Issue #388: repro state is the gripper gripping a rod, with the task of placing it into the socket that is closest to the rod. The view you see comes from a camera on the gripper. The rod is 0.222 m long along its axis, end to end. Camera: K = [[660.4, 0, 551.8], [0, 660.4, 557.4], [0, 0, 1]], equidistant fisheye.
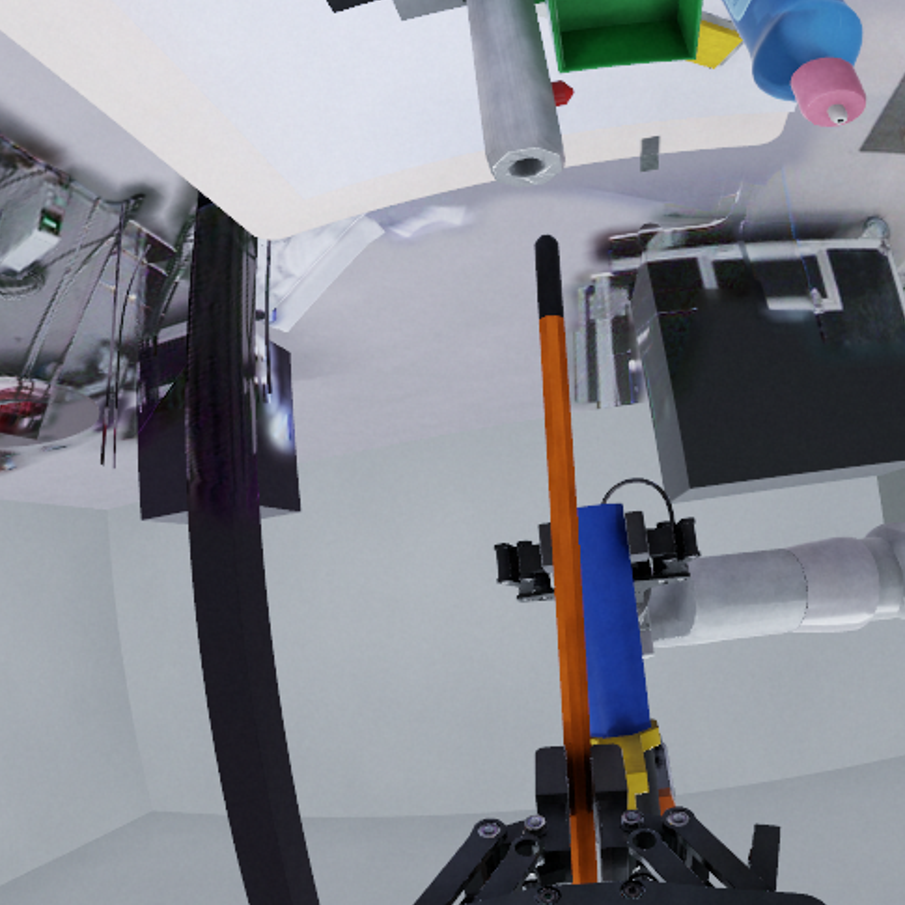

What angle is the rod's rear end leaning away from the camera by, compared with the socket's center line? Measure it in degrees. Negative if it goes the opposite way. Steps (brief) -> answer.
If it were straight, the rod would be seen about 61° from end-on
It's seen about 58° from end-on
Its rear end leans 61 - 58 = 3° towards the camera, so its leading end points away from the camera
Answer: -3
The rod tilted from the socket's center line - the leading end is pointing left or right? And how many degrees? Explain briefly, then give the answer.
Leading end at (545, 237)
50 mm back along its center line: (556, 396)
If it were straight, that would be at (570, 397)
The difference has a component of 13.6 px left
At about 3.71 px/mm, that's 13.6 / 3.71 = 3.7 mm
Its rear end leans asin(3.7 / 50) = 4° that way, so its leading end points right
Answer: 4° right
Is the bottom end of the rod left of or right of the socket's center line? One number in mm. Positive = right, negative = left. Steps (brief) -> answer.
Leading end at (545, 237), socket at (527, 168)
Gap along the axis ≈ 27.6 mm
Pushed straight in, it lands at (534, 163)
Its miss has a component of 6.9 px right
Scale that way ≈ 3.26 px/mm
Offset = 6.9 / 3.26 = 2.1 mm
Answer: 2.1
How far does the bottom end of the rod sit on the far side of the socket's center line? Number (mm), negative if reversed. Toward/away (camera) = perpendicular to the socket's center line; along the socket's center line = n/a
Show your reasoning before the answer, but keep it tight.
Leading end at (545, 237), socket at (527, 168)
Gap along the axis ≈ 27.6 mm
Pushed straight in, it lands at (534, 163)
Its miss has a component of 4.2 px towards the camera
Scale that way ≈ 1.77 px/mm
Offset = 4.2 / 1.77 = 2.4 mm
Answer: -2.4
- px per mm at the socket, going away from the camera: 1.8
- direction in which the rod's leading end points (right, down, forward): [-0.06, -1.00, 0.07]
